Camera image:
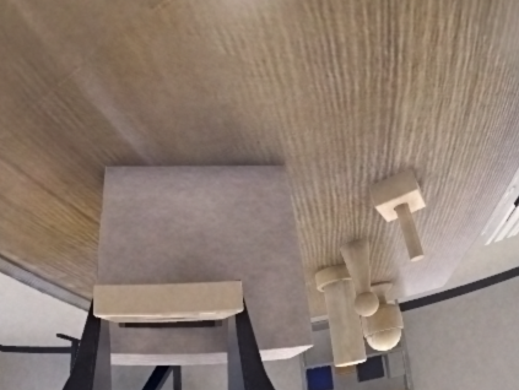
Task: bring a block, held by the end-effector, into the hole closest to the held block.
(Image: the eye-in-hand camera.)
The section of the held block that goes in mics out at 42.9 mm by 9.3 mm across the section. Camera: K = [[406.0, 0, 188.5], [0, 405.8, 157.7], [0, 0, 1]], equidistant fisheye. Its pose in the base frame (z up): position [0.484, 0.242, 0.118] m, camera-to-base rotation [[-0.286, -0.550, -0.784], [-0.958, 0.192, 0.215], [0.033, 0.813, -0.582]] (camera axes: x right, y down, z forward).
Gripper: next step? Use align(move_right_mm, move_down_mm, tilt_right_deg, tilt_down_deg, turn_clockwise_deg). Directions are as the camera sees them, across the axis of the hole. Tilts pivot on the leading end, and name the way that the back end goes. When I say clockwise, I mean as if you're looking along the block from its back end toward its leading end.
align(0.5, -0.5, 0, -10, 1)
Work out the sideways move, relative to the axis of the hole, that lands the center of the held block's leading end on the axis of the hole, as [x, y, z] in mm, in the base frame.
[-0.2, -0.5, -0.5]
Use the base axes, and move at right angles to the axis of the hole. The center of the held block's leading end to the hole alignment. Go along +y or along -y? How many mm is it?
-y, 0.5 mm
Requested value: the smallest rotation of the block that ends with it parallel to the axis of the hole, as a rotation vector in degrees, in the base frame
[3, 10, 0]
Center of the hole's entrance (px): [170, 316]
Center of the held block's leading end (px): [169, 310]
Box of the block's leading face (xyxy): [114, 295, 224, 322]
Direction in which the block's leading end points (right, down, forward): [-0.05, 0.43, 0.90]
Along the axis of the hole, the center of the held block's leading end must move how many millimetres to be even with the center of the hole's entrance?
Hard to tell when looking along the axis: probably 6 to 25 mm. A look from the side would settle it.
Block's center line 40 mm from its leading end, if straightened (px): [168, 277]
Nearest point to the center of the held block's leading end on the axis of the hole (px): [170, 308]
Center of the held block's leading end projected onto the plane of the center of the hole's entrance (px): [169, 317]
